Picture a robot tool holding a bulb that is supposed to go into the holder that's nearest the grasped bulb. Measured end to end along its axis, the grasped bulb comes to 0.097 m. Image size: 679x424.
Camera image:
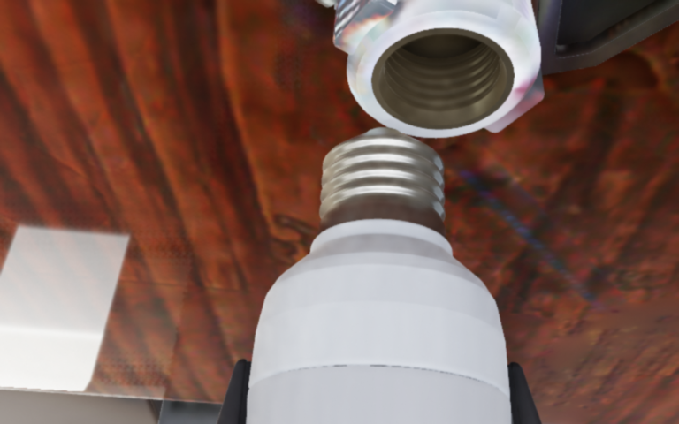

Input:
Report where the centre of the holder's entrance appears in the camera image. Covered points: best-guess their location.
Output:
[441, 82]
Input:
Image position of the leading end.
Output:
[383, 138]
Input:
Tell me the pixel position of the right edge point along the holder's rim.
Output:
[506, 81]
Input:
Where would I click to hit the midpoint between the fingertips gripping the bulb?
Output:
[382, 374]
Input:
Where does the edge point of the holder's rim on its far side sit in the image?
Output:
[440, 125]
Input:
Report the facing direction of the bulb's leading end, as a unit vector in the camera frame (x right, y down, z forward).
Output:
[0.05, -0.88, 0.47]
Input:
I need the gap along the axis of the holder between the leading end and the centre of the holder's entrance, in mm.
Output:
18
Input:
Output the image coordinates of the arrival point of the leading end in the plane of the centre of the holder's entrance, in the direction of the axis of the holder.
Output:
[385, 82]
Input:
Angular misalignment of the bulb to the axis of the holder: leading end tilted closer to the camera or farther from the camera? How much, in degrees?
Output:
7° closer
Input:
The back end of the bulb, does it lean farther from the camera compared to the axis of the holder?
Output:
yes
